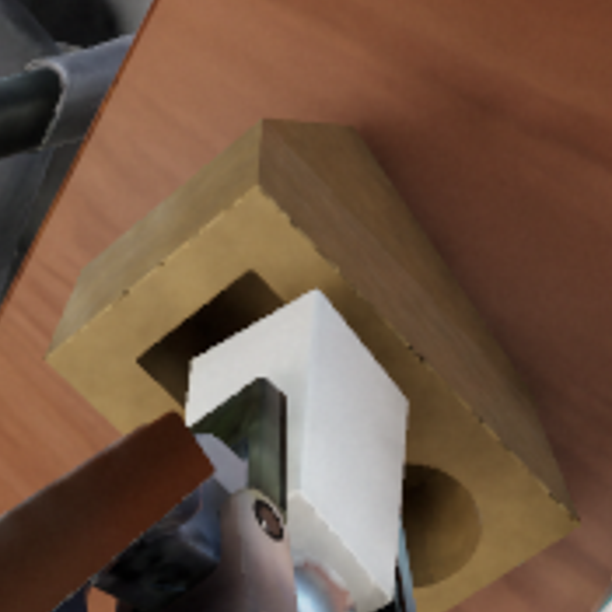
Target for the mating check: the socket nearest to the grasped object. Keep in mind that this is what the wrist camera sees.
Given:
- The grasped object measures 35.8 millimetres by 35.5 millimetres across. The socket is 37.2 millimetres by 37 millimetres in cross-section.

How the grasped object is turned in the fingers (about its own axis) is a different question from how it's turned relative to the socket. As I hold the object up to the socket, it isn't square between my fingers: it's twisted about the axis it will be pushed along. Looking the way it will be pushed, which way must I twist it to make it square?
Counterclockwise
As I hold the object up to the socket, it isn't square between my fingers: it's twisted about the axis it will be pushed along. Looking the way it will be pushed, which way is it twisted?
Clockwise
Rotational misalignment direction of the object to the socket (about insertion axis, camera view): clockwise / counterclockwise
clockwise
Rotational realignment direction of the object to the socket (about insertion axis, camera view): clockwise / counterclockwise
counterclockwise
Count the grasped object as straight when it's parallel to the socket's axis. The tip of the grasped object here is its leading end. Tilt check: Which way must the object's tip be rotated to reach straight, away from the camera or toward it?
The tip must be rotated 3° away from the camera.
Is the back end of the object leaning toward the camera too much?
No
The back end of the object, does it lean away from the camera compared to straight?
Yes
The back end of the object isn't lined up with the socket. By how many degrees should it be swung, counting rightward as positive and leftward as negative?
+3°
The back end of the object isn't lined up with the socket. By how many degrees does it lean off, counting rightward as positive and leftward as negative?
-3°
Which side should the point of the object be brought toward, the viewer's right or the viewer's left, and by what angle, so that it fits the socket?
The viewer's left, 3°
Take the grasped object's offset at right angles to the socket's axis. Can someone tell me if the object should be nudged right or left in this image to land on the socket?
It should be nudged left.
